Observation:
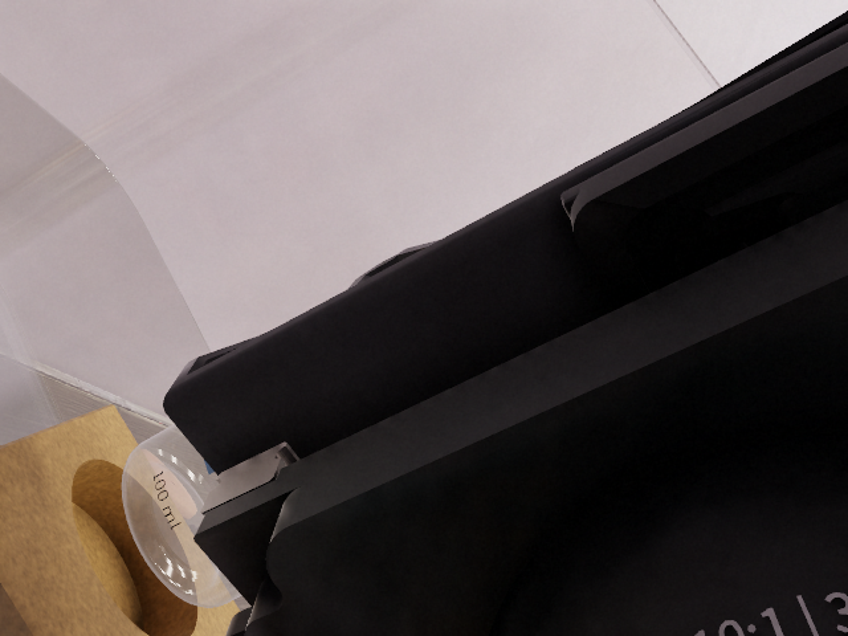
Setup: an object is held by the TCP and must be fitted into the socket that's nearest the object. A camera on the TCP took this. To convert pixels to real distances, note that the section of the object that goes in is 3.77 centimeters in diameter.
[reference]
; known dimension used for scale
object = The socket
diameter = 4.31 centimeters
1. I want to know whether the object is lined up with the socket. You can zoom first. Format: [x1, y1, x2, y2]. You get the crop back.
[0, 306, 330, 636]
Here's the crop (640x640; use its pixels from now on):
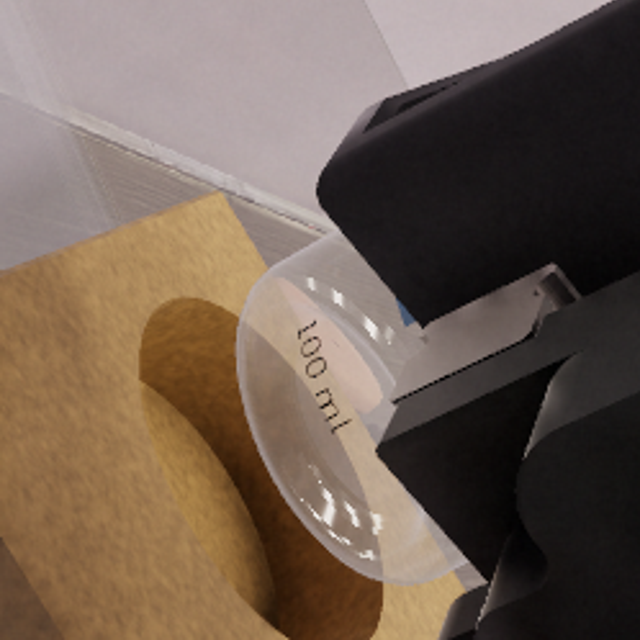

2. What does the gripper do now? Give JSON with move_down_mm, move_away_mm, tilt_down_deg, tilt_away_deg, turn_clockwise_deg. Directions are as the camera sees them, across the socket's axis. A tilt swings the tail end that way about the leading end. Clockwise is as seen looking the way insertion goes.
{"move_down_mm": -0.1, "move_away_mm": 1.9, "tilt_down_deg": -2, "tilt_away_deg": 8, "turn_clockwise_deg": 0}
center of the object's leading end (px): (342, 427)
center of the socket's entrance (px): (269, 469)
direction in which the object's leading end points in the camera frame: [-0.86, 0.49, 0.13]
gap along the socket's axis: 9.9 mm
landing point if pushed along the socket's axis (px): (263, 474)
